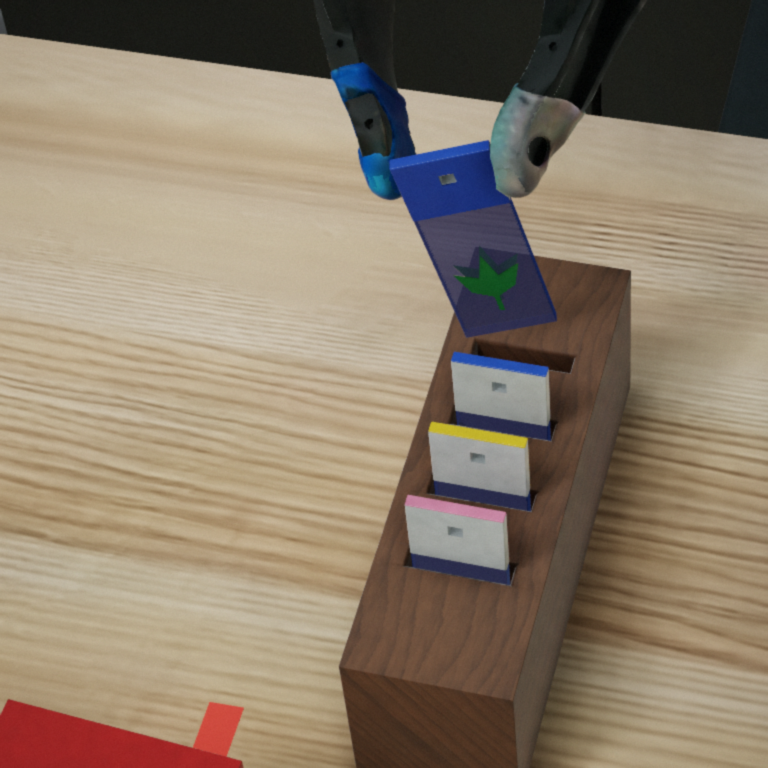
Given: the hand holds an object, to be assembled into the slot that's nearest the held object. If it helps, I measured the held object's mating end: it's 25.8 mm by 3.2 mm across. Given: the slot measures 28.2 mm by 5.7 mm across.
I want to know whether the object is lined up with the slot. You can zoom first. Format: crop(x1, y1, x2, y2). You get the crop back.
crop(260, 50, 630, 420)
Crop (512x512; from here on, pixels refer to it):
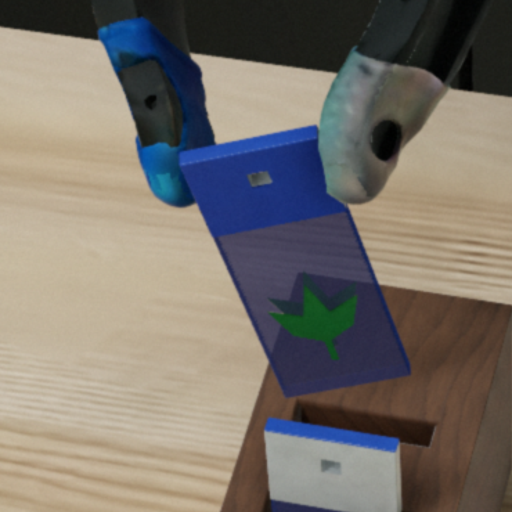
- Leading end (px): [347, 381]
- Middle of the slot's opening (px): [364, 422]
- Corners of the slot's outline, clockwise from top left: [298, 399], [437, 422], [430, 446], [291, 423]
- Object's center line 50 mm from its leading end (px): [283, 230]
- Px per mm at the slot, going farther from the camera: 3.9
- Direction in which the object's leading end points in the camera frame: [0.28, 0.55, 0.79]
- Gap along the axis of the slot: 13 mm
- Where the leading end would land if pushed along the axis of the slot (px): [349, 423]
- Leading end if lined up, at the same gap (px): [362, 380]

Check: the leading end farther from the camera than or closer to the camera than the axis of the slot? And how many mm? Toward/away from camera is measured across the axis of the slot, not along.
0 mm

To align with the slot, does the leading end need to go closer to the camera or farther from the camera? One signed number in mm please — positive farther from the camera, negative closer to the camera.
0

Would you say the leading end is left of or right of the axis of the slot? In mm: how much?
Left, 3 mm

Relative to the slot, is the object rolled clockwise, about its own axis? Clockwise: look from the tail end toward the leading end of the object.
No

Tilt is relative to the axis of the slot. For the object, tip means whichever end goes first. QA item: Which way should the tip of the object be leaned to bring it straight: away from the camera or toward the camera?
The tip should be leaned 3° toward the camera.

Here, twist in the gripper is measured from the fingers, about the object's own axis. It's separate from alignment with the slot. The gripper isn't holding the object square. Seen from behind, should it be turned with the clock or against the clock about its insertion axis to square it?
It should be turned with the clock.
